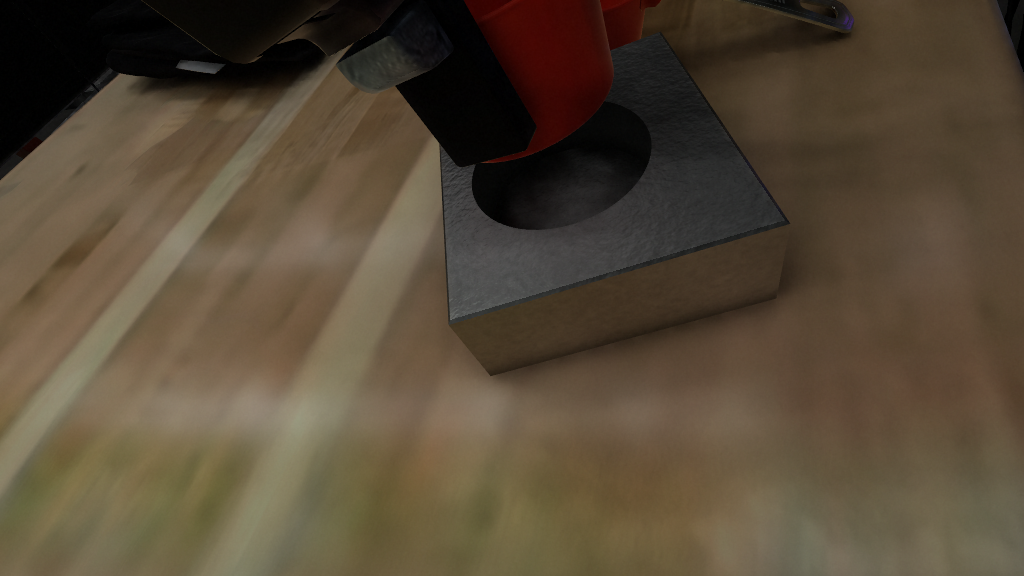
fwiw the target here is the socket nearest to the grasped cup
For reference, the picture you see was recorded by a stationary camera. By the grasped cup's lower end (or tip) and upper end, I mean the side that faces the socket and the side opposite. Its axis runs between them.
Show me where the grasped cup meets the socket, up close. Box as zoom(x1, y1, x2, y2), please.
zoom(360, 0, 710, 350)
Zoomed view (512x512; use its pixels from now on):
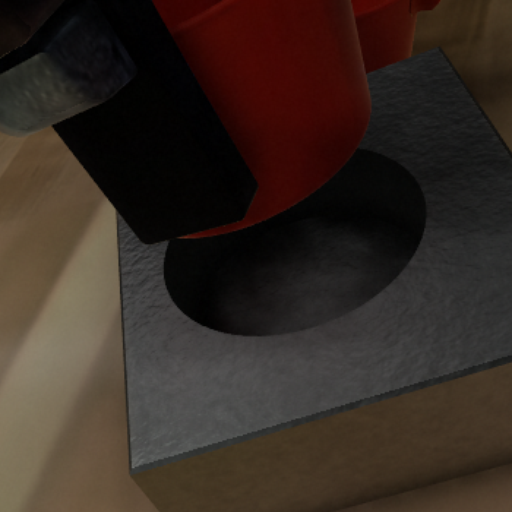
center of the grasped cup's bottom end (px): (244, 157)
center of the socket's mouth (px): (288, 233)
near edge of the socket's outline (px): (319, 325)
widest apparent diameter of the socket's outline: 273 px
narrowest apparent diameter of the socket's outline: 174 px
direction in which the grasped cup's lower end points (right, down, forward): [0.37, 0.60, 0.71]
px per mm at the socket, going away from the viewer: 3.2
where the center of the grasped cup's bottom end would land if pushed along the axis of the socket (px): (261, 207)
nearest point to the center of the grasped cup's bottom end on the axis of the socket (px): (271, 182)
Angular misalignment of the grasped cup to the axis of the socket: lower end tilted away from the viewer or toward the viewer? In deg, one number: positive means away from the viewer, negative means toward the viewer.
-4.7
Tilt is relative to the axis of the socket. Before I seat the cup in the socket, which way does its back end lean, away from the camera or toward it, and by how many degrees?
Away from the camera, by 4.7 degrees.
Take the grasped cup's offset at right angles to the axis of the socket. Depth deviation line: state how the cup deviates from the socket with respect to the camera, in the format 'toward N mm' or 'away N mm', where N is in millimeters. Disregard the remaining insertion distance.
away 10.6 mm
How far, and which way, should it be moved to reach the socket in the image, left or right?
3.4 mm right
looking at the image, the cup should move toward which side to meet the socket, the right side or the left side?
the right side
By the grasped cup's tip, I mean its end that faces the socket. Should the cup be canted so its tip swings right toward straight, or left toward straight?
Left
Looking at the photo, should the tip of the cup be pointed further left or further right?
It should be pointed further left.
